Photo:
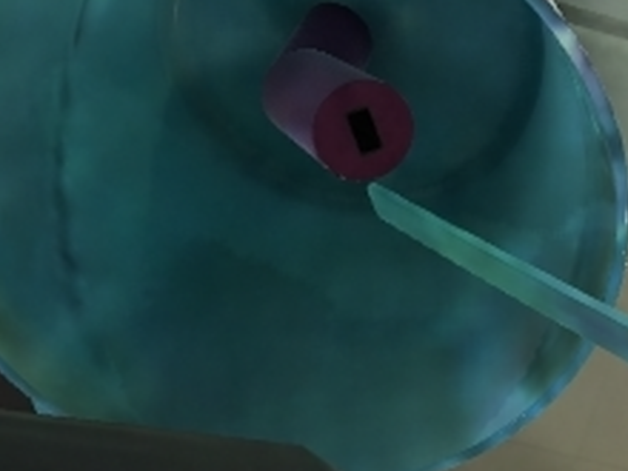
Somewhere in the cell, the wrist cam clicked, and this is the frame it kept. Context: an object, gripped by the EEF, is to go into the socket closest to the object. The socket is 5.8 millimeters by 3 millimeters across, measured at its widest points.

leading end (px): [375, 199]
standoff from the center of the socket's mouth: 8 mm
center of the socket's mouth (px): [364, 131]
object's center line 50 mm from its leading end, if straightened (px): [515, 312]
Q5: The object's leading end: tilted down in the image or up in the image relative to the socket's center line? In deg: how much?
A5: down, 1°
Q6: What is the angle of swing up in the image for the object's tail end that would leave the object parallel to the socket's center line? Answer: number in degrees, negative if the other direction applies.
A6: -1
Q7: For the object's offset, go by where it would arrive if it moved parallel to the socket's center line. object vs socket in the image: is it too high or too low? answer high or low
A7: low
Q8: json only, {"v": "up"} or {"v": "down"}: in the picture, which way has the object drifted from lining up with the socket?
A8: {"v": "down"}
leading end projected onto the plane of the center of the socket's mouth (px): [360, 186]
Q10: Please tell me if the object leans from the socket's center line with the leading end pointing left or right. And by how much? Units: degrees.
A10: left, 6°
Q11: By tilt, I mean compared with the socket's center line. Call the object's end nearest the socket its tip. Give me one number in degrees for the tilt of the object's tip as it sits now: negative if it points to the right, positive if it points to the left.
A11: +6°
